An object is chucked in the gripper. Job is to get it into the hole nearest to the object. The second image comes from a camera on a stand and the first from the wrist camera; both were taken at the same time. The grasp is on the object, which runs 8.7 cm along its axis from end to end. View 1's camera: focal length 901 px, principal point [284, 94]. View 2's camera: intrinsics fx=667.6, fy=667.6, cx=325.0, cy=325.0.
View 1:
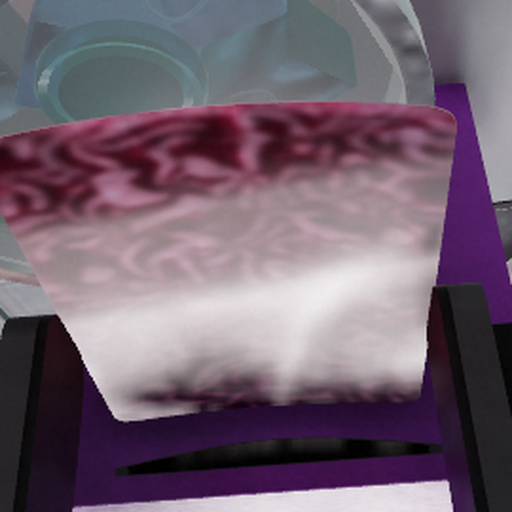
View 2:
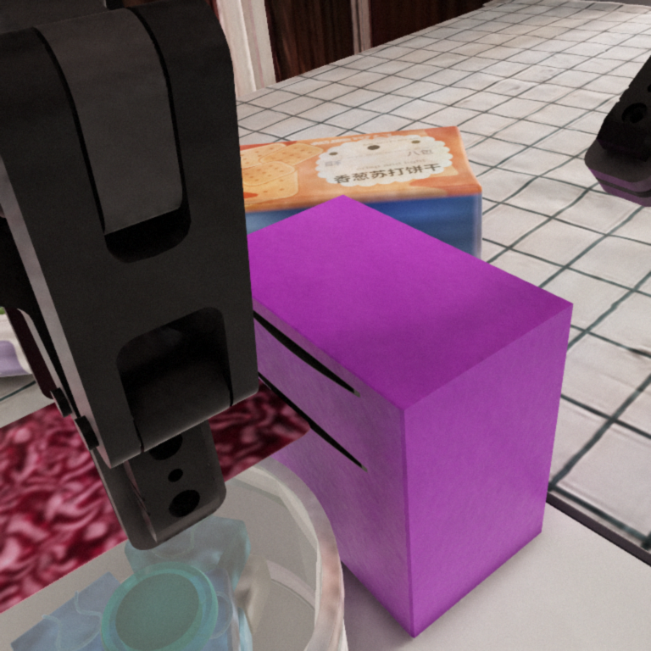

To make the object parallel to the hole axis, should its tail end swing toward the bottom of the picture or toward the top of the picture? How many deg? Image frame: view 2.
0°

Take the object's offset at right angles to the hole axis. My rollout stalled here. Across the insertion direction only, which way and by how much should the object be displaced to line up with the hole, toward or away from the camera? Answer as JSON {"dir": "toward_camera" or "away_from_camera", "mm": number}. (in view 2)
{"dir": "toward_camera", "mm": 2.1}

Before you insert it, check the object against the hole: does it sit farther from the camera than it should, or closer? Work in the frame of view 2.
Farther

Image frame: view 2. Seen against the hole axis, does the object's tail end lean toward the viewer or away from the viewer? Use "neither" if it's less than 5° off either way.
neither

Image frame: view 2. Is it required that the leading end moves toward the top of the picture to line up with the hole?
yes

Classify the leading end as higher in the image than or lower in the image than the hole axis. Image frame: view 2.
lower
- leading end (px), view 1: [268, 408]
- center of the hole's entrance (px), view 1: [277, 451]
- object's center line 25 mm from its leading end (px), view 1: [256, 350]
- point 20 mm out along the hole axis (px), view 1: [268, 414]
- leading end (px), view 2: [256, 375]
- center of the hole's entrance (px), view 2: [289, 344]
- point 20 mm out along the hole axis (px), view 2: [227, 376]
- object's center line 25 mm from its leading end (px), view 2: [174, 419]
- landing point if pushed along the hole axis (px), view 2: [292, 356]
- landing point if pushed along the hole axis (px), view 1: [273, 431]

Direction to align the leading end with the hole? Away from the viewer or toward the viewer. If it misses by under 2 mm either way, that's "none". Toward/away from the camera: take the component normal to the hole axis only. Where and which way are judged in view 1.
toward
